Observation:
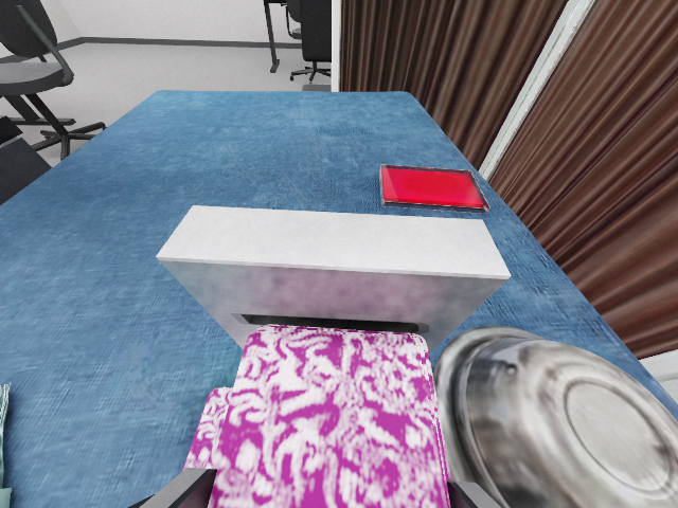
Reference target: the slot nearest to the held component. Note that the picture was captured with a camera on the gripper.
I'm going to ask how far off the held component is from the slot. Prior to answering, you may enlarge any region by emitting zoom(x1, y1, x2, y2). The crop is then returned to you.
zoom(100, 138, 470, 508)
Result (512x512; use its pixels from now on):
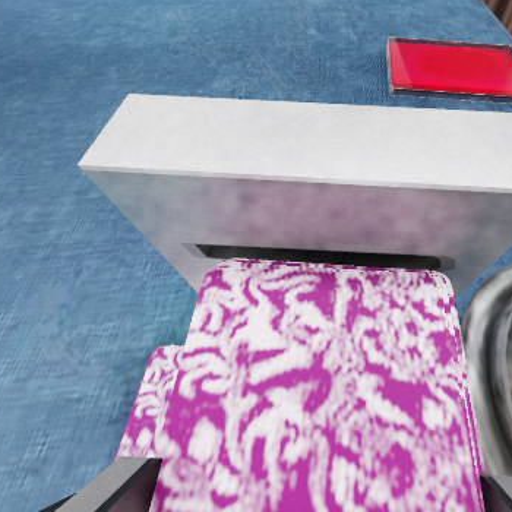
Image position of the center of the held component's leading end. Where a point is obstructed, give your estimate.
(332, 265)
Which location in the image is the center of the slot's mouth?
(320, 257)
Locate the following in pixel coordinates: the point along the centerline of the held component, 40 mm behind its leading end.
(321, 484)
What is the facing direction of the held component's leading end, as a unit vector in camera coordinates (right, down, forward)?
[0.05, -0.79, 0.61]
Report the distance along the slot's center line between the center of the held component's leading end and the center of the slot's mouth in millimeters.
2 mm
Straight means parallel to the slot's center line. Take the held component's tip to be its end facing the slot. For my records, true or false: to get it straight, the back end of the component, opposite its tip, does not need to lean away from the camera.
True
